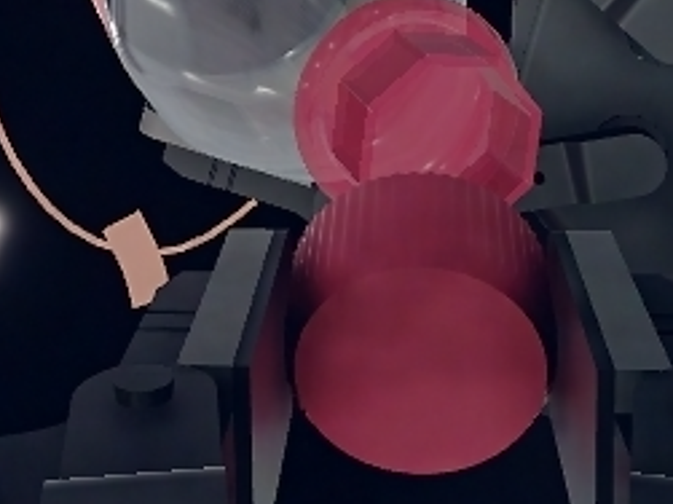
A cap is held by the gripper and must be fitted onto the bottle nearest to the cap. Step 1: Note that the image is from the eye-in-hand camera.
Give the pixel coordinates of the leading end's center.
[419, 283]
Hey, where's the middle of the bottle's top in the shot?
[452, 146]
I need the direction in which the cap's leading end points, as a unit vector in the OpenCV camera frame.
[0.05, -0.35, 0.94]
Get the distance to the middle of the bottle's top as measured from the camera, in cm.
17.0 cm
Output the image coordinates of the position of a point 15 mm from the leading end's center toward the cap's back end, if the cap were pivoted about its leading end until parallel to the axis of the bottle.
[466, 339]
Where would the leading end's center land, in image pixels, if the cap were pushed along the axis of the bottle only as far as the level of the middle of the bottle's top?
[396, 255]
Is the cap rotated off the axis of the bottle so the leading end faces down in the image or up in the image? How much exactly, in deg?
up, 12°
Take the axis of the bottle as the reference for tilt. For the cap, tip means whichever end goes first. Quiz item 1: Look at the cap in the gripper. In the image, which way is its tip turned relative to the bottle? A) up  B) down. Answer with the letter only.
A
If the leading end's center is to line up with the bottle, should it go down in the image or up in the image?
up
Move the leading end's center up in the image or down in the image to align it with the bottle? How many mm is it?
up, 13.4 mm
